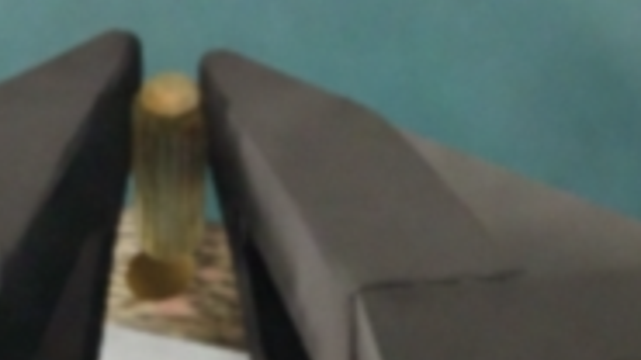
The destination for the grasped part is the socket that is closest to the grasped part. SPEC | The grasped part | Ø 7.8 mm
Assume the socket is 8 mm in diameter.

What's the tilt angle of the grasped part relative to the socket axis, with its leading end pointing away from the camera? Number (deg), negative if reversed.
+6
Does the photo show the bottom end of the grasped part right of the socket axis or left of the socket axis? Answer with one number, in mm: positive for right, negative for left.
+2.3
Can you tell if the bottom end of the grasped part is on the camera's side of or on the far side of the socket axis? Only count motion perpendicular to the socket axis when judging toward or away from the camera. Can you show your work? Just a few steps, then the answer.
Leading end at (168, 240), socket at (159, 272)
Gap along the axis ≈ 3.2 mm
Pushed straight in, it lands at (175, 257)
Its miss has a component of 7.0 px away from the camera
Scale that way ≈ 7.09 px/mm
Offset = 7.0 / 7.09 = 1.0 mm
Answer: Far side
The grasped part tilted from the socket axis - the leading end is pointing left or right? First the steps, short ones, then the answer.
Leading end at (168, 240)
20 mm back along its center line: (170, 123)
If it were straight, that would be at (120, 125)
The difference has a component of 46.4 px right
At about 9.68 px/mm, that's 46.4 / 9.68 = 4.8 mm
Its upper end leans asin(4.8 / 20) = 14° that way, so its leading end points left
Answer: Left
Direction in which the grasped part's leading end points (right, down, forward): [0.01, 0.74, 0.67]
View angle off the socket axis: 38°
